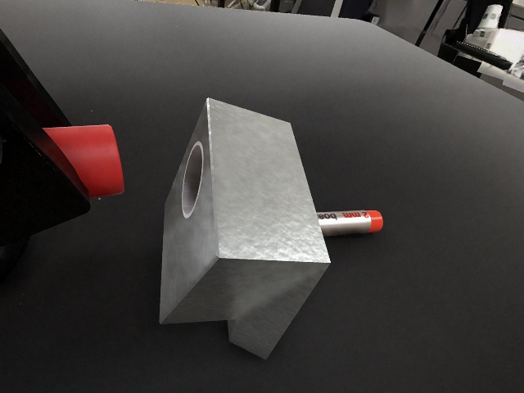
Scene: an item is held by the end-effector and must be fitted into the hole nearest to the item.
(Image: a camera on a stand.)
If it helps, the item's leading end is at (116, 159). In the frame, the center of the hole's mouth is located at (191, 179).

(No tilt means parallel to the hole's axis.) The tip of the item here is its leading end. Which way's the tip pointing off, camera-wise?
Away from the camera.
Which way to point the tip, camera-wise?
Toward the camera.
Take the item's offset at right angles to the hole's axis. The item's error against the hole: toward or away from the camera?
Toward
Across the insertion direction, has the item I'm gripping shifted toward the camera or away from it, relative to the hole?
It has shifted toward the camera.
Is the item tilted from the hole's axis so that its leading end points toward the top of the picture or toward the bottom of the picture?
Up
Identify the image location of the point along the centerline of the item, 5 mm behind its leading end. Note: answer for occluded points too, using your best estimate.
(96, 162)
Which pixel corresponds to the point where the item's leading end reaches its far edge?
(113, 160)
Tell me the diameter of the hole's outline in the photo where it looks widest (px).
70 px
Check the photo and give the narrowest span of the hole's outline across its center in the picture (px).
16 px
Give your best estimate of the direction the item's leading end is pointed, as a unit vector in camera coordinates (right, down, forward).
[0.84, -0.18, 0.51]
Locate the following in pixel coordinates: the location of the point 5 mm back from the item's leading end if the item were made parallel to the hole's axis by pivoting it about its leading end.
(96, 156)
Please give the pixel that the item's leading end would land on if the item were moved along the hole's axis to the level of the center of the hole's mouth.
(195, 174)
